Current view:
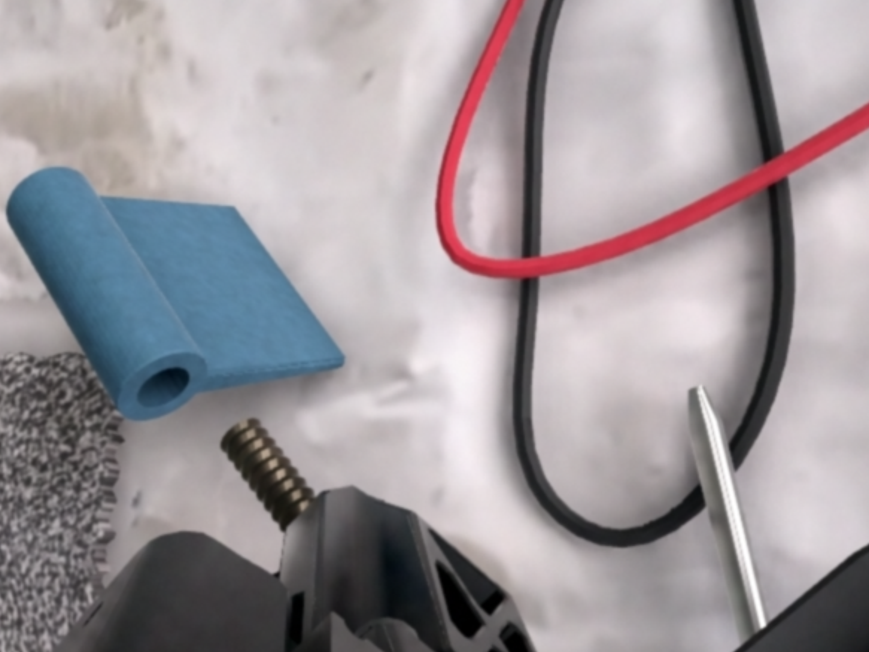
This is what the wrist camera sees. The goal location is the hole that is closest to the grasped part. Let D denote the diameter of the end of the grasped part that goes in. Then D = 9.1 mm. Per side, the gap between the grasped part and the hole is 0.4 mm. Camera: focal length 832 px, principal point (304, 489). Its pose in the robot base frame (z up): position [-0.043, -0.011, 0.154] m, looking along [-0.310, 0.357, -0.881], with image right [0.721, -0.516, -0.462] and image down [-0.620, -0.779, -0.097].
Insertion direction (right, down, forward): [-0.52, -0.78, 0.36]
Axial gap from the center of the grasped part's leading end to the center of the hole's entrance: 13.5 mm
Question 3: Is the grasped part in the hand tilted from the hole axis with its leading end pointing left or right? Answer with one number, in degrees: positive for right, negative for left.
-3
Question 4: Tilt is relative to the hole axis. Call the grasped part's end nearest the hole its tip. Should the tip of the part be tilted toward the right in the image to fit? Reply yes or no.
yes
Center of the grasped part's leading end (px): (241, 436)
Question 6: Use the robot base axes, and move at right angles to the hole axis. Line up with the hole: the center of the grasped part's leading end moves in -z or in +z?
+z
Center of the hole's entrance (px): (163, 387)
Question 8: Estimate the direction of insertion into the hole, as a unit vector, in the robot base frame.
[0.00, 1.00, 0.00]
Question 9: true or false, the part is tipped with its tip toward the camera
false
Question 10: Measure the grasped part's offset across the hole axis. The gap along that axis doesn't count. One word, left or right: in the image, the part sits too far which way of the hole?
right
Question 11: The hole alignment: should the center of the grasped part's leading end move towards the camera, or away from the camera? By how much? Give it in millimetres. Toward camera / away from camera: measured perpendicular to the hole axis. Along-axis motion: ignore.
Towards, 4.5 mm
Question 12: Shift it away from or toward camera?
Toward
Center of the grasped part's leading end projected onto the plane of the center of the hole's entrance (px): (204, 378)
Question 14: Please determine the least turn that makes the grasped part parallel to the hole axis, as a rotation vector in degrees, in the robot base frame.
[3, 0, -5]
